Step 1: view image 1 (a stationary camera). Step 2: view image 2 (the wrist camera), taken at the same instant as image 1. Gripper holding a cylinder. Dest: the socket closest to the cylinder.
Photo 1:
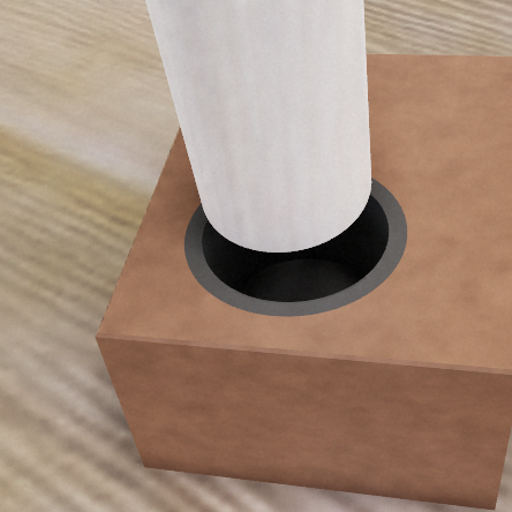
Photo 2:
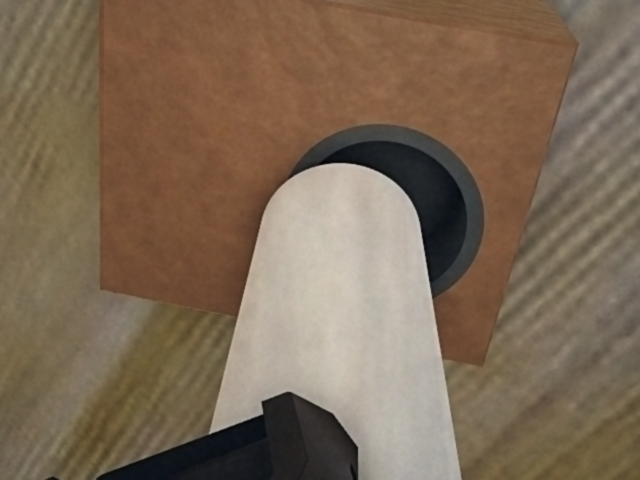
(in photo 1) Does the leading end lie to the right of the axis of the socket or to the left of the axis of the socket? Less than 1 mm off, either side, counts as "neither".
neither
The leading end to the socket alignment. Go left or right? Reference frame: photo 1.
right
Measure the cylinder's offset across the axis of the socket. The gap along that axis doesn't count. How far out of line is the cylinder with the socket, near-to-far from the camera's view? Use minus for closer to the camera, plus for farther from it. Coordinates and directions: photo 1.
+7.1 mm
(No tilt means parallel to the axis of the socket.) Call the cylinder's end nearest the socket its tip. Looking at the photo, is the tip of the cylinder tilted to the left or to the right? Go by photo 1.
To the right.
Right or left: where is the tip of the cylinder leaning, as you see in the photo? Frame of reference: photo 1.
right
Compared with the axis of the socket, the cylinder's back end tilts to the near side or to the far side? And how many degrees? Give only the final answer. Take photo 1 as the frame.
near side, 6.1°
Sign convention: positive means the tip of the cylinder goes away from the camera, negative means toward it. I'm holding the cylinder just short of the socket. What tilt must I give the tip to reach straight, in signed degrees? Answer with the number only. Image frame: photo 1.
-6.1
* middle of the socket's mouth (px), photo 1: [294, 232]
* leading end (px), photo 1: [285, 186]
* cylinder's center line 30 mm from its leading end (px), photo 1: [263, 44]
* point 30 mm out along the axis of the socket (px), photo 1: [279, 83]
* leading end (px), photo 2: [340, 236]
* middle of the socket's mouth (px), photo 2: [380, 222]
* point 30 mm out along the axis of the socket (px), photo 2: [364, 306]
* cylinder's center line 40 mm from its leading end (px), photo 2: [334, 373]
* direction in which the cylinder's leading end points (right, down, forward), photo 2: [0.04, -0.47, 0.88]
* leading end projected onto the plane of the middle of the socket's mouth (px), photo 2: [343, 226]
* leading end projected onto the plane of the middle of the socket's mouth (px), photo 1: [287, 205]
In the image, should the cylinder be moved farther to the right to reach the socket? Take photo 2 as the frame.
Yes
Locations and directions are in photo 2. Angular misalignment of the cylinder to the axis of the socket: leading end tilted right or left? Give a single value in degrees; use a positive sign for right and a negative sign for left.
-6.4
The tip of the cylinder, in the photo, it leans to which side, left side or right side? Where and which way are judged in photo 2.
left
